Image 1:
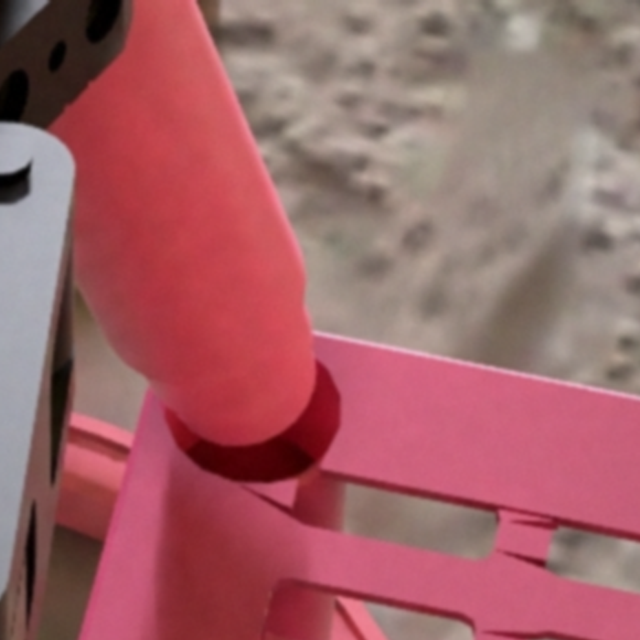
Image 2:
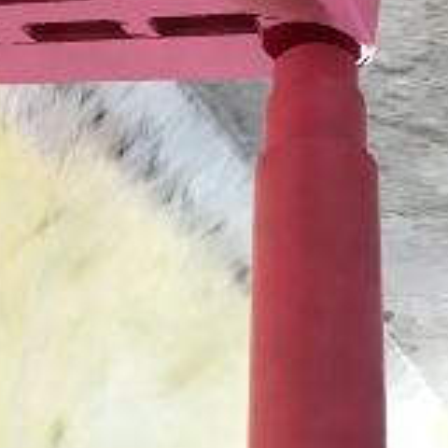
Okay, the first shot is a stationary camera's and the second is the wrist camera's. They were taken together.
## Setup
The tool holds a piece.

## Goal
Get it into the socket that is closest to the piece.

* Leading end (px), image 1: [242, 377]
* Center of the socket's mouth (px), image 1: [253, 408]
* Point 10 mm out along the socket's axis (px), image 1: [256, 363]
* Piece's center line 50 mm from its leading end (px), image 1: [152, 188]
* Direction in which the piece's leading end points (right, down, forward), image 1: [0.20, 0.38, 0.90]
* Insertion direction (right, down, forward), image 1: [-0.04, 0.51, 0.86]
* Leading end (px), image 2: [315, 72]
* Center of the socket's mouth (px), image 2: [311, 47]
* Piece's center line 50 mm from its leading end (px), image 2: [316, 288]
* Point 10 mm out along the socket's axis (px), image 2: [304, 92]
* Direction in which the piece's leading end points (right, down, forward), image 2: [0.01, -0.93, 0.37]
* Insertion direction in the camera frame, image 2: [0.14, -0.98, 0.15]
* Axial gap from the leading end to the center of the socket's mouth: 5 mm
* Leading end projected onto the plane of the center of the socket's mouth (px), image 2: [319, 48]
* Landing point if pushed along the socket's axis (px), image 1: [240, 402]
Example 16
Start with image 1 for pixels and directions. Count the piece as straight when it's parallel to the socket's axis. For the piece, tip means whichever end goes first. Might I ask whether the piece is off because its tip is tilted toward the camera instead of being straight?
No
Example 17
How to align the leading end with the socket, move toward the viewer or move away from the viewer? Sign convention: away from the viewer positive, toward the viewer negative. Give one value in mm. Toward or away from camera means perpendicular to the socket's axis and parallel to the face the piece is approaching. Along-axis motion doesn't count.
-1
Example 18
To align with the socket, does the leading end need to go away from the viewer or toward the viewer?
Toward
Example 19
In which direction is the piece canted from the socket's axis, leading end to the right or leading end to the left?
Right
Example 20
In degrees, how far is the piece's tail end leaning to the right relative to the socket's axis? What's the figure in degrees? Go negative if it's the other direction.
-13
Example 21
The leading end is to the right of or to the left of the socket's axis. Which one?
Left
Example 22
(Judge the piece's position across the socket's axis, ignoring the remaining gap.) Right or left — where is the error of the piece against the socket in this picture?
Left
